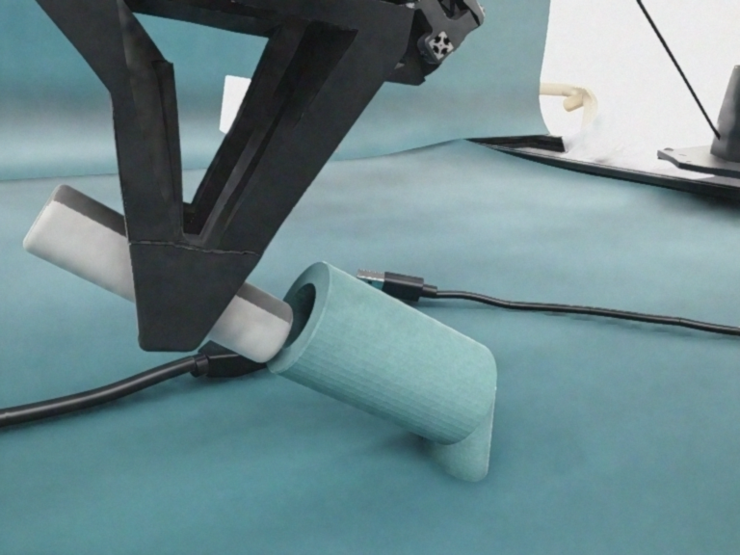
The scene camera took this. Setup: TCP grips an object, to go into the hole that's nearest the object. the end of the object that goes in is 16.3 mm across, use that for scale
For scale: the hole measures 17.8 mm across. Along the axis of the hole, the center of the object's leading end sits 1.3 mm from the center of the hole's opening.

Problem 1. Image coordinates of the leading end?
[277, 335]
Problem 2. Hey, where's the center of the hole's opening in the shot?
[296, 315]
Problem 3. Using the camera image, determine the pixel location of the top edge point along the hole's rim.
[311, 282]
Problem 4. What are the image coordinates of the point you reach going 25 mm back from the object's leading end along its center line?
[186, 288]
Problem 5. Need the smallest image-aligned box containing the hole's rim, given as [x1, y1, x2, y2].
[277, 283, 315, 348]
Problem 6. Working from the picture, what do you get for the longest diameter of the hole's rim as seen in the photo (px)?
72
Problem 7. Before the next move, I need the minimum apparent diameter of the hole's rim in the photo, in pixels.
25
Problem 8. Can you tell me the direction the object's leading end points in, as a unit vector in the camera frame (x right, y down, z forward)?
[0.77, 0.46, 0.44]
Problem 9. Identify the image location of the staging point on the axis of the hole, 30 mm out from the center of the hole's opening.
[182, 261]
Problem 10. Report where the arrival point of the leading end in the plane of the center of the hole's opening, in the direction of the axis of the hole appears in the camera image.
[281, 337]
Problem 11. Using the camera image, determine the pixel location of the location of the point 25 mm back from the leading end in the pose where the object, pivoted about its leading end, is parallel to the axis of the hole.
[183, 292]
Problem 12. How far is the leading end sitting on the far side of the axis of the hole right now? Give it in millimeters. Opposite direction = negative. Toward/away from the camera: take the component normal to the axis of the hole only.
+2.6
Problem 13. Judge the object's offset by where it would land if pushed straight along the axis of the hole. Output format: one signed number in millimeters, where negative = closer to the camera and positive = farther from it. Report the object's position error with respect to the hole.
2.6
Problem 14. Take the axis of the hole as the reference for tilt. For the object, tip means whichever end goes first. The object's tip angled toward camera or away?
away
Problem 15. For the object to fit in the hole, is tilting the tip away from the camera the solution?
No
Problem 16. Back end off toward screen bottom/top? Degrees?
Toward screen top, 2.5°
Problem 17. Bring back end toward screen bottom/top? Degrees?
Toward screen bottom, 2.5°
